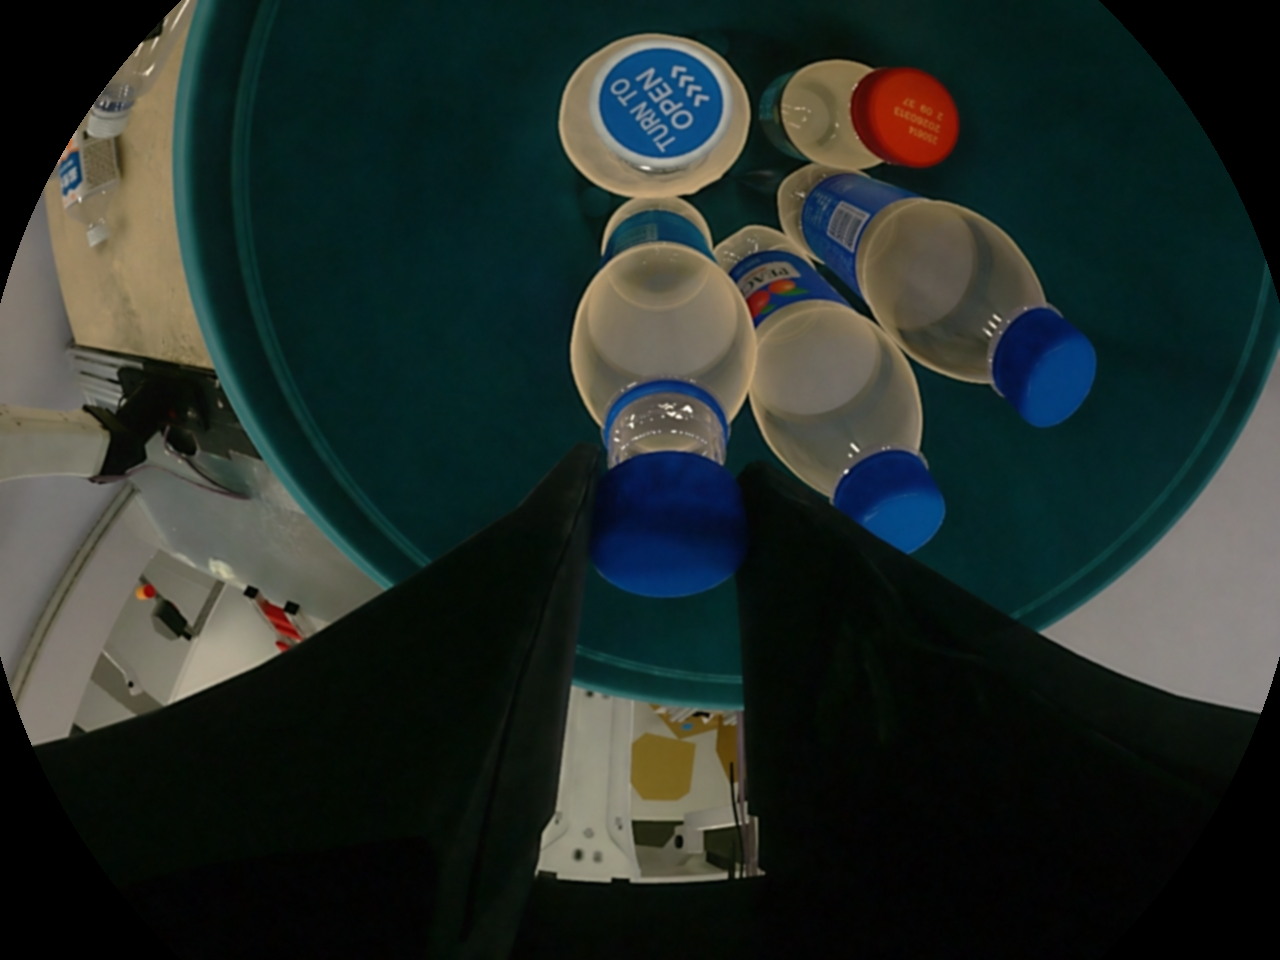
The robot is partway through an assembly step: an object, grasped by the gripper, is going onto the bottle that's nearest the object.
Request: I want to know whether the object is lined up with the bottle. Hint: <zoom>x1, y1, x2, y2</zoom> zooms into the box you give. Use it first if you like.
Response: <zoom>500, 370, 750, 620</zoom>
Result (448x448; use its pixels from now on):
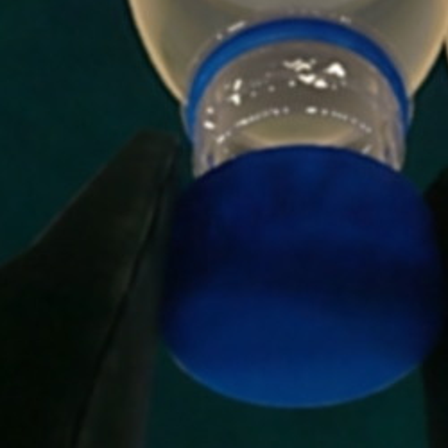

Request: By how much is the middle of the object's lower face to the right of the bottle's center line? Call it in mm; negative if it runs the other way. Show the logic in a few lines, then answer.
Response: Leading end at [298, 246], bottle at [300, 184]
Gap along the axis ≈ 12.4 mm
Pushed straight on, it lands at [296, 172]
Its miss has a component of 3.0 px to the left
Scale that way ≈ 8.08 px/mm
Offset = 3.0 / 8.08 = 0.4 mm
=> -0.4

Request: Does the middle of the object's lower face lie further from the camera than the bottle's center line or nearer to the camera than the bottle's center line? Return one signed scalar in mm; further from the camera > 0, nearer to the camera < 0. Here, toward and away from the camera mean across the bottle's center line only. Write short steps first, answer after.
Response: Leading end at [298, 246], bottle at [300, 184]
Gap along the axis ≈ 12.4 mm
Pushed straight on, it lands at [296, 172]
Its miss has a component of 12.5 px nearer to the camera
Scale that way ≈ 6.01 px/mm
Offset = 12.5 / 6.01 = 2.1 mm
=> -2.1

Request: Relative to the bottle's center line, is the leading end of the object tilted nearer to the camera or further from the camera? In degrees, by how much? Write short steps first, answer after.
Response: If it were straight, the object would be seen about 47° from end-on
It's seen about 48° from end-on
Its rear end leans 48 - 47 = 1° further from the camera, so its leading end points nearer to the camera
=> nearer, 1°
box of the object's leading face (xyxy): [163, 142, 433, 327]
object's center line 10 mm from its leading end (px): [302, 317]
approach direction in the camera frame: [0.02, -0.68, 0.73]
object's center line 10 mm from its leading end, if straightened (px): [300, 316]
